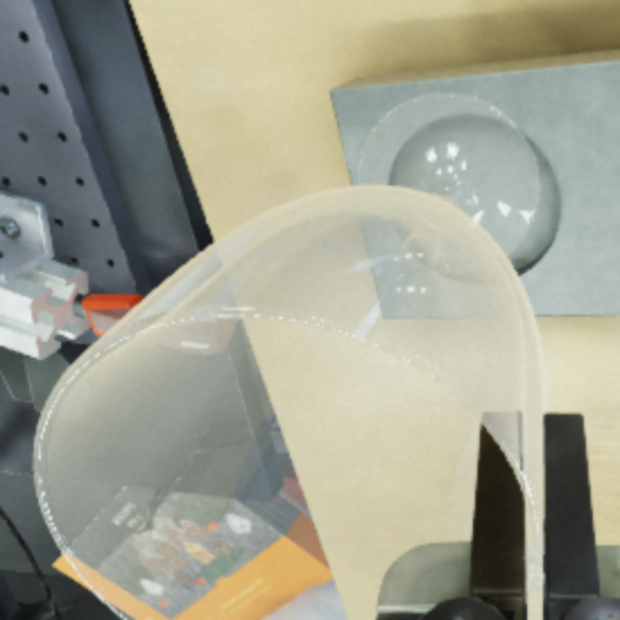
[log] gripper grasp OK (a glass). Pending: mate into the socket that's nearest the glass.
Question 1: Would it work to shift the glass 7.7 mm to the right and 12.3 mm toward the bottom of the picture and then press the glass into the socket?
No. Swing the glass's back end 7° to the left and 4° toward the bottom of the picture, pivoting on its leading end. Then make that move, and slide it straight in.
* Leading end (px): x=448, y=188
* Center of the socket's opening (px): x=472, y=205
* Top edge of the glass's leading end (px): x=445, y=91
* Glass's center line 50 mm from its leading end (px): x=432, y=223
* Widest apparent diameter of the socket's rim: 179 px
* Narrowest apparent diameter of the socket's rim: 165 px
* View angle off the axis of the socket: 23°
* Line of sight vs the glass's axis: 16°
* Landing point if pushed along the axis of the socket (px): x=455, y=178
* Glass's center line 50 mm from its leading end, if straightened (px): x=416, y=230
